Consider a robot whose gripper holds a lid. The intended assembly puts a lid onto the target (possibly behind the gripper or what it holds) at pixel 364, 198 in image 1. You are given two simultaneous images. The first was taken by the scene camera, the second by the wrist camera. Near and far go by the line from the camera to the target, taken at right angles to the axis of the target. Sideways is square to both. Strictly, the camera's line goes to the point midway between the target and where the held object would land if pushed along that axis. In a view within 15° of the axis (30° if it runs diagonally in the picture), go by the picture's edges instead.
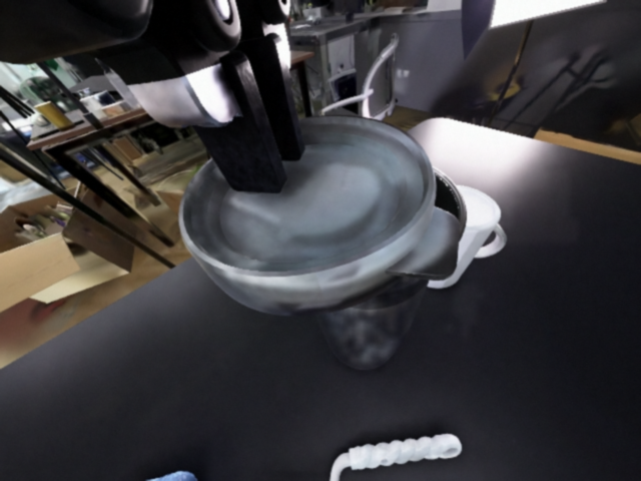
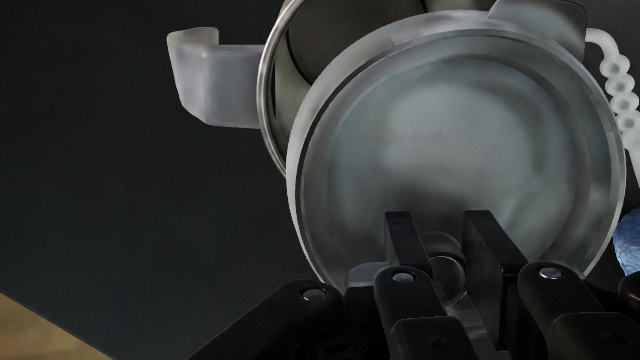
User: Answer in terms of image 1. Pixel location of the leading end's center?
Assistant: (311, 208)
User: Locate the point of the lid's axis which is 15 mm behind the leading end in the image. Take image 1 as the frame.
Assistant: (304, 179)
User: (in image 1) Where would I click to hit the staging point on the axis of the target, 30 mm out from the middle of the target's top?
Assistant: (367, 131)
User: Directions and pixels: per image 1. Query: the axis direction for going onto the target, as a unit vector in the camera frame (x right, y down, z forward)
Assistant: [0.15, 0.61, 0.78]
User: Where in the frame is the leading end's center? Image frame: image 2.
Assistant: (444, 172)
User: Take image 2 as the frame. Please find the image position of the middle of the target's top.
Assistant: (398, 99)
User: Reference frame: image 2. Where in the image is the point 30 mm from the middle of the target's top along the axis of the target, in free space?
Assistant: (412, 122)
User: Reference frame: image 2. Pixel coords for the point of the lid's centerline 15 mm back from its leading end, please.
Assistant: (455, 189)
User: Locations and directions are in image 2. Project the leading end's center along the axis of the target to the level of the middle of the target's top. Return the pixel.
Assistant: (441, 168)
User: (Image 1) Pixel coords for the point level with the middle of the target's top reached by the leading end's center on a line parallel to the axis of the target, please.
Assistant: (313, 215)
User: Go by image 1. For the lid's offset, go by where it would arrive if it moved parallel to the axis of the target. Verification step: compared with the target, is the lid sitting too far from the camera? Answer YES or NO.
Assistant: NO
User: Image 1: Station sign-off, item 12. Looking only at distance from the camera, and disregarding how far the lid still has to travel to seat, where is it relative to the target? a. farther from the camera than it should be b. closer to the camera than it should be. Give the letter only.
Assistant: b
